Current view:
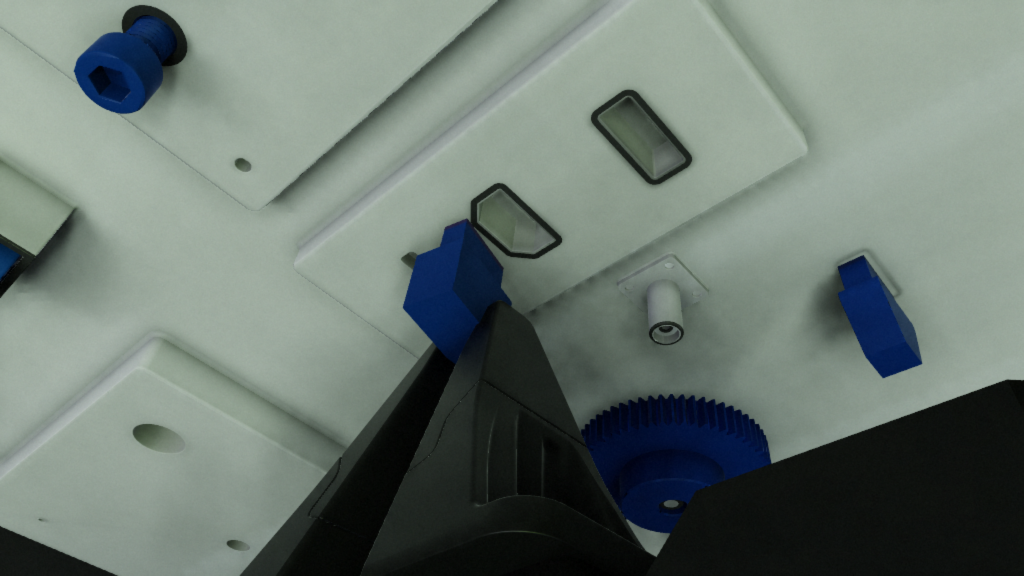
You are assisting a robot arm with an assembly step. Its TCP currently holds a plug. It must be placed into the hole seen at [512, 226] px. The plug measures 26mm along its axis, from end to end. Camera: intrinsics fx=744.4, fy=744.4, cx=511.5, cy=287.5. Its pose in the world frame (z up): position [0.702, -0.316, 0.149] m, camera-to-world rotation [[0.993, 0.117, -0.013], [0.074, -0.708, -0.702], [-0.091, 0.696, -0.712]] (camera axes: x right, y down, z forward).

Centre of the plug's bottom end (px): (471, 249)
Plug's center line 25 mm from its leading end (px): (455, 327)
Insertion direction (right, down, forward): [0.09, -0.70, 0.71]
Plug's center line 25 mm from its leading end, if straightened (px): (455, 328)
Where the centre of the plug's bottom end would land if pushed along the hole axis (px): (474, 234)

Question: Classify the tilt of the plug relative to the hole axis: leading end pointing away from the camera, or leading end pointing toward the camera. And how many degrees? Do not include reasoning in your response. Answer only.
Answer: Away, 1°

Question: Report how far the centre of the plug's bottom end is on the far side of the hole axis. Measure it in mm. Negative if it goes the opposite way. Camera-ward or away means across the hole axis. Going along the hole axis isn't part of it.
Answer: 4

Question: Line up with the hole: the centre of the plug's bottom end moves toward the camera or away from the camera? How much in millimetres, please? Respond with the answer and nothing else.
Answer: Toward, 4 mm

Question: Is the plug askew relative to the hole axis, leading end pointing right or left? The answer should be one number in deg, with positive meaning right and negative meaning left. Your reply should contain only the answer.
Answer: 0

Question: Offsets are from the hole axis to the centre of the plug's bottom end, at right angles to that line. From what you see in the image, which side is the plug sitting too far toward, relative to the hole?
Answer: The left

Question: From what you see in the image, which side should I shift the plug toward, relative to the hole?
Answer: The right

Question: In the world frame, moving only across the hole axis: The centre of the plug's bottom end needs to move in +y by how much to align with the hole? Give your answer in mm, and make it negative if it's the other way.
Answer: 4

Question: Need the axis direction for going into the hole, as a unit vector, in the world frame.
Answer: [0.00, 0.00, -1.00]

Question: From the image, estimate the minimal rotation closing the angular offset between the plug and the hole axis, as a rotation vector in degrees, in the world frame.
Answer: [1, 0, 0]

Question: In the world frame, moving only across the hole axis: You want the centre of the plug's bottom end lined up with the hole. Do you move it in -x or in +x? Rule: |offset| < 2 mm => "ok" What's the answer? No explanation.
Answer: +x

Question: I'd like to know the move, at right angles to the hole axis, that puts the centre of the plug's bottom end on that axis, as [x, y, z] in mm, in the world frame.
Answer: [8.9, 3.8, 0.0]
